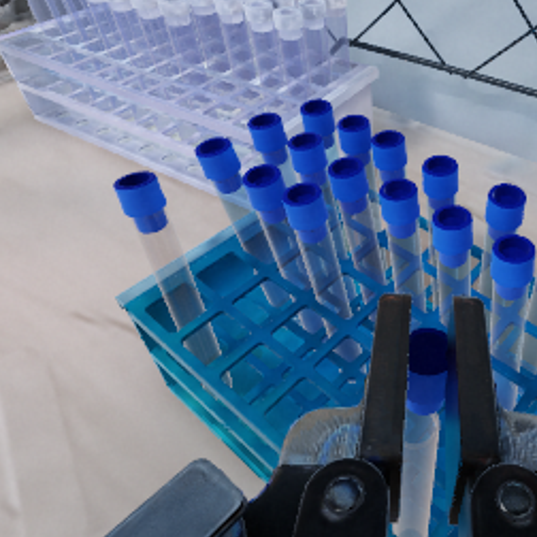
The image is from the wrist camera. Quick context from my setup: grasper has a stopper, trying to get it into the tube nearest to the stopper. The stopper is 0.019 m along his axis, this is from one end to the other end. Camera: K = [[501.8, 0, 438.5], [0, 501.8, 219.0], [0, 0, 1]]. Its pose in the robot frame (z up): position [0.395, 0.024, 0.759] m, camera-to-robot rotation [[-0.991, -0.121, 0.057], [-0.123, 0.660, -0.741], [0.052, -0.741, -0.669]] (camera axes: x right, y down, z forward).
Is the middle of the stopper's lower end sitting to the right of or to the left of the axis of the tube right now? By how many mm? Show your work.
Leading end at [423, 398], tube at [415, 422]
Gap along the axis ≈ 2.3 mm
Pushed straight in, it lands at [423, 403]
Its miss has a component of 7.4 px to the right
Scale that way ≈ 4.12 px/mm
Offset = 7.4 / 4.12 = 1.8 mm
So: right, 1.8 mm
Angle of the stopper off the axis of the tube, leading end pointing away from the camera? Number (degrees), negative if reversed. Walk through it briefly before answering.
Leading end at [423, 398]
10 mm back along its center line: [425, 374]
If it were straight, that would be at [425, 376]
The difference has a component of 2.8 px further from the camera
At about 3.91 px/mm, that's 2.8 / 3.91 = 0.7 mm
Its top leans asin(0.7 / 10) = 4° that way, so its leading end points nearer to the camera
So: -4
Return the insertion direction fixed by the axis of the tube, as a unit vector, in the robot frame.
[0.00, 0.00, -1.00]
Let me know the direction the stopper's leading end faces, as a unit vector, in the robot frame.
[0.00, 0.07, -1.00]
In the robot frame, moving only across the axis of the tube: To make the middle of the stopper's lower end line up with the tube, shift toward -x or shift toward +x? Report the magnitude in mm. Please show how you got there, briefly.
Move to the right ≈ -1.8 mm, along [-0.99, -0.10, 0.00]
Move further from the camera ≈ -5.0 mm, along [0.10, -0.99, 0.00]
x: -1.8 × -0.99 + -5.0 × 0.1 = 1.3 mm
So: +x, 1.3 mm
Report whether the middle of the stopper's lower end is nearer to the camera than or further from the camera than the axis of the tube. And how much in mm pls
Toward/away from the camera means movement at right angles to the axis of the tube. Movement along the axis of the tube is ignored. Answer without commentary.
further, 5.0 mm
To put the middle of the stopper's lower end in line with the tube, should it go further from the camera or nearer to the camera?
nearer
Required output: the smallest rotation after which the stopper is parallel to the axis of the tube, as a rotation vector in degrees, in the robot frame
[-4, 0, 0]
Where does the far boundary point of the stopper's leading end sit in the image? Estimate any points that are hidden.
[424, 380]
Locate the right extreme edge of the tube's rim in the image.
[436, 423]
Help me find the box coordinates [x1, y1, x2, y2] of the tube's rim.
[394, 403, 435, 443]
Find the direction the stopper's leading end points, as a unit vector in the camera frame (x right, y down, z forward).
[-0.06, 0.79, 0.61]
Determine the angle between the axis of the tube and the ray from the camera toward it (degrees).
26 degrees
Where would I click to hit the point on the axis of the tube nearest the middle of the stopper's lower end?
[415, 418]
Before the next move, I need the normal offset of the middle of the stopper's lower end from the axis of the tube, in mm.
5.4 mm
